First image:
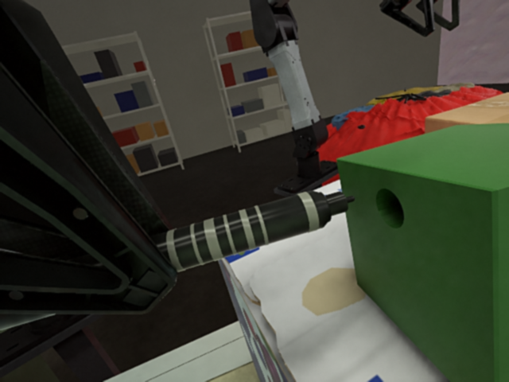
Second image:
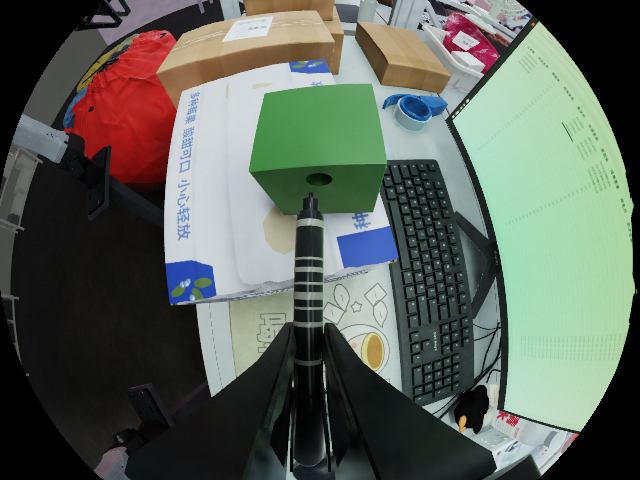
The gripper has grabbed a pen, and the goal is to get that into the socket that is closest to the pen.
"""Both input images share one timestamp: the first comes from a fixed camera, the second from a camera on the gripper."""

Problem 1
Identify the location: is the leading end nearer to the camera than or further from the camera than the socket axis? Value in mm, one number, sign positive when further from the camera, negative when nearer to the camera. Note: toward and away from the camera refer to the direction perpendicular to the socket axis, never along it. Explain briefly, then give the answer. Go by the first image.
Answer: The first image: leading end at (354, 198), socket at (389, 208)
The second image: leading end at (310, 192), socket at (319, 179)
Let g be the gap along the axis, d the offset away from the first image's camera, and s the offset downward in the first image
s ≈ -6.3 mm
In the first image it looks 8.2 mm out along the axis: 0.86 g + 0.51 d + 0.02 s = 8.2
In the second image it looks -3.7 mm across the axis (right is positive): -0.85 d + 0.53 s = -3.7
Solving: g = 9.4 mm, d = 0.4 mm
Answer: 0.4
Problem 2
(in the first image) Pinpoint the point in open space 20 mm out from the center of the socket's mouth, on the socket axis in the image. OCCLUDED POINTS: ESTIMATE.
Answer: (331, 226)
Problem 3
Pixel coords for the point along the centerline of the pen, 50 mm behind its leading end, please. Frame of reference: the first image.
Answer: (203, 242)
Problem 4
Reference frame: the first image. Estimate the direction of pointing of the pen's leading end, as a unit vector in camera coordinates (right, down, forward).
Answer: [0.96, -0.27, 0.09]
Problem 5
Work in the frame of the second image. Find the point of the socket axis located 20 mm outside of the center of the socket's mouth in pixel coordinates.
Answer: (318, 217)
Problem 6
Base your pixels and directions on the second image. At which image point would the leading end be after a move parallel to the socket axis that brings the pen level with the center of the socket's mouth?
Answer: (311, 174)
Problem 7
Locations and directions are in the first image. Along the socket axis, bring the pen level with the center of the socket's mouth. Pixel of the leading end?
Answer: (380, 190)
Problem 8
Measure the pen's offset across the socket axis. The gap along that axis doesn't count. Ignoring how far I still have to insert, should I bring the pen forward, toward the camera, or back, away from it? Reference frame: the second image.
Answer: I should bring it back.
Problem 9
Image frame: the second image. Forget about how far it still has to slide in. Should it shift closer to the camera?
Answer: No
